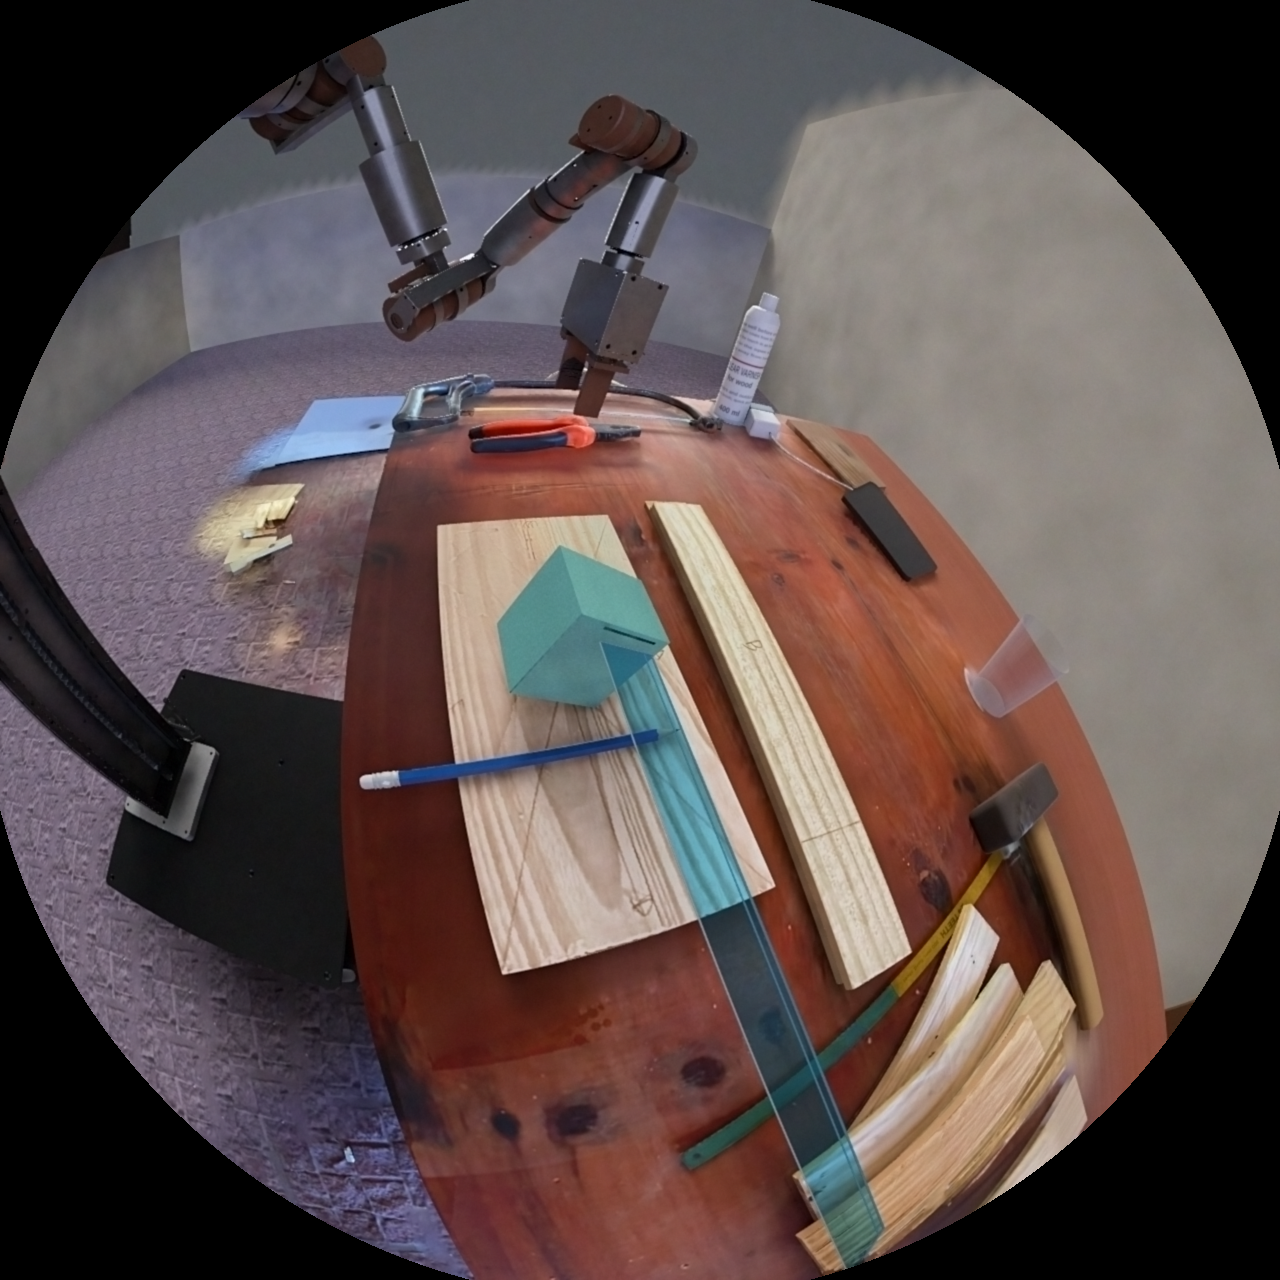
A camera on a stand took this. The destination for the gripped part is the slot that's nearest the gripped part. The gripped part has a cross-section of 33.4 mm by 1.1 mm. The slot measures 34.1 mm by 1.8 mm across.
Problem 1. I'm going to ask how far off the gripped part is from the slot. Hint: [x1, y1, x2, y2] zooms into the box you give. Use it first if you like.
[510, 570, 820, 880]
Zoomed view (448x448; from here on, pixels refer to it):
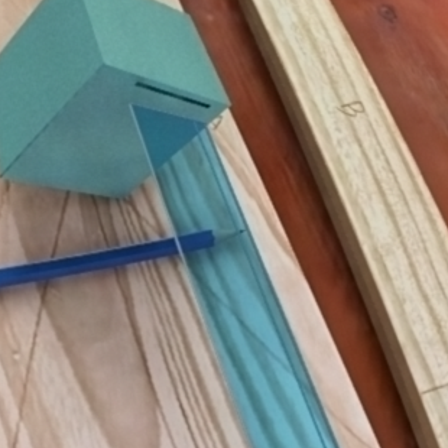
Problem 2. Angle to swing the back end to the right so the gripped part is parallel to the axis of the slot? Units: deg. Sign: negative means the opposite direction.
0.5
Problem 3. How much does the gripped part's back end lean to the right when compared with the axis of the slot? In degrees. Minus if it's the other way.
-0.5
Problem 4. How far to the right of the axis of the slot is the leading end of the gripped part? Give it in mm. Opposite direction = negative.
-3.9
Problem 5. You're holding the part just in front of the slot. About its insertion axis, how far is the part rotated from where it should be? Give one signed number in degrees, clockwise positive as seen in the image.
-2.3°
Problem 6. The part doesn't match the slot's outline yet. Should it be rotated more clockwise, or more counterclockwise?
It should be rotated more clockwise.
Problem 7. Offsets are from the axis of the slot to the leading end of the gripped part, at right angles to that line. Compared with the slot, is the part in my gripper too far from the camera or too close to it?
It's too far from the camera.
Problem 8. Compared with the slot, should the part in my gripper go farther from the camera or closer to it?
It should go closer to the camera.
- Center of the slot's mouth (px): (174, 95)
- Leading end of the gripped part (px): (168, 113)
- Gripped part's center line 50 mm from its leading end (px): (221, 250)
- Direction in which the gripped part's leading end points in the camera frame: [-0.31, -0.77, 0.56]
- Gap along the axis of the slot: 3.8 mm
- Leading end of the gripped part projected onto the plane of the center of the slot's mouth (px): (165, 103)
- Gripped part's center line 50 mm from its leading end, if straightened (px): (222, 249)
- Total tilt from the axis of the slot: 0.6°
